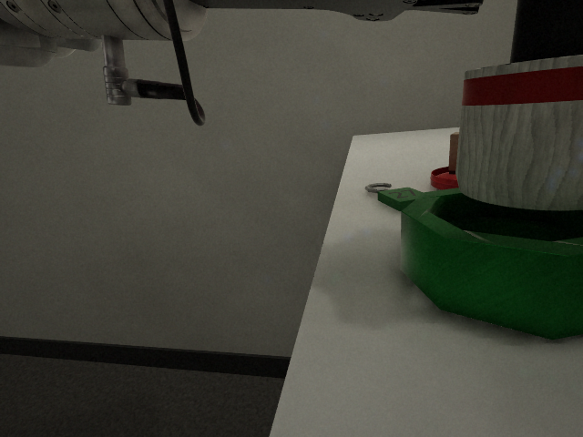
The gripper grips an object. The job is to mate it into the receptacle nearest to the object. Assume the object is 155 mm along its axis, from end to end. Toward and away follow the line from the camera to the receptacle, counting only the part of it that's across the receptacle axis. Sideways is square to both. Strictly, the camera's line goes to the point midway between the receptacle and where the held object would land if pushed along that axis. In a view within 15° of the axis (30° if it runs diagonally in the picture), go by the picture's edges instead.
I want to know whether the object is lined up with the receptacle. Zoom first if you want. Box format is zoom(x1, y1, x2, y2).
zoom(223, 0, 583, 360)
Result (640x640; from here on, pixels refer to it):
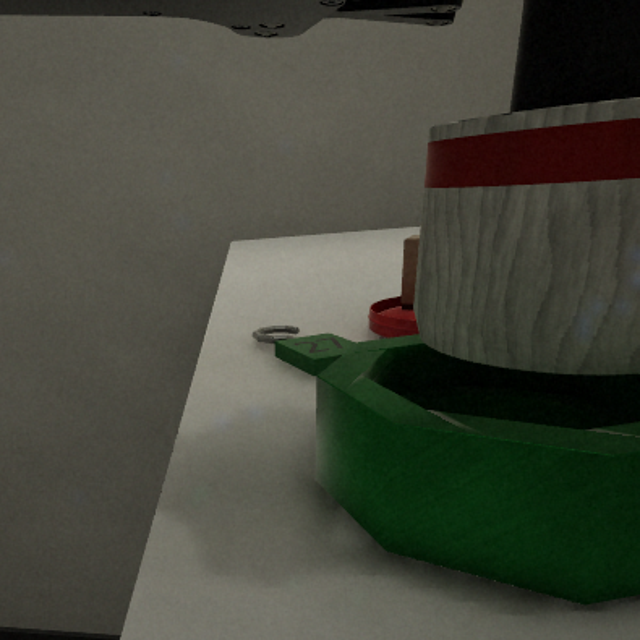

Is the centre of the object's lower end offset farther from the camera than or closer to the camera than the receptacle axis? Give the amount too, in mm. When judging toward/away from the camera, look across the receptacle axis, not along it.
8 mm farther

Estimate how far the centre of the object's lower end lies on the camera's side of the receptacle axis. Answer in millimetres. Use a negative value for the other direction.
-8
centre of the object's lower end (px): x=543, y=341
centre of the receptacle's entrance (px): x=516, y=373
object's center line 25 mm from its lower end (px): x=562, y=223
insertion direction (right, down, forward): [0.10, 0.94, 0.32]
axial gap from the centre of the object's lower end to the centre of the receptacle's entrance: 5 mm
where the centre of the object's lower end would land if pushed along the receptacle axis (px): x=540, y=364
